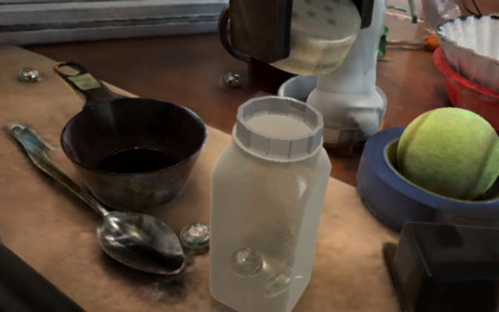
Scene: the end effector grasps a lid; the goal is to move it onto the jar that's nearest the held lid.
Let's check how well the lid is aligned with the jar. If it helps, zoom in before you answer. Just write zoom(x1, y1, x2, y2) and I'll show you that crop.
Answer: zoom(160, 0, 390, 230)
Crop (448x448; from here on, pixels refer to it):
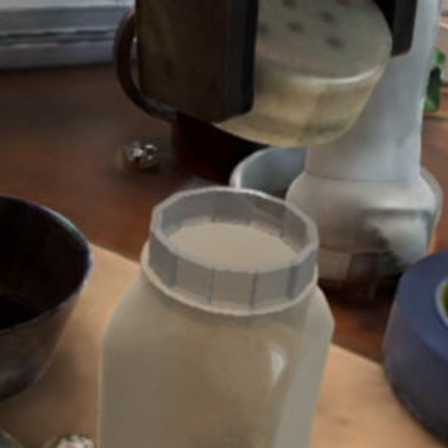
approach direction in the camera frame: [-0.07, 0.82, 0.57]
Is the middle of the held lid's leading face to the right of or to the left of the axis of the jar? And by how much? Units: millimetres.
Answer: 0.6 mm right
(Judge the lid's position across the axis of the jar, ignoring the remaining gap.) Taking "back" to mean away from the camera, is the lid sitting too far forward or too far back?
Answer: too far back
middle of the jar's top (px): (234, 225)
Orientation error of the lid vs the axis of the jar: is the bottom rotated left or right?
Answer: left
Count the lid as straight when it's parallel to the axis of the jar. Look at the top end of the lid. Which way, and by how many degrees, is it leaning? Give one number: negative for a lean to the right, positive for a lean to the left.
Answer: -12.9°
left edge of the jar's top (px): (149, 215)
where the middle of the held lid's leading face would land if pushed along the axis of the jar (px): (237, 222)
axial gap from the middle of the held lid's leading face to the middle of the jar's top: 31.6 mm
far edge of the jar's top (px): (239, 187)
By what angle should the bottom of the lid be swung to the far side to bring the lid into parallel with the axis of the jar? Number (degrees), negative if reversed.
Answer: -13.9
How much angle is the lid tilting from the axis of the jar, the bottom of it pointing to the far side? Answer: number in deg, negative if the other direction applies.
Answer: 13.9
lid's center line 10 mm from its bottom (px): (275, 30)
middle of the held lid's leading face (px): (257, 75)
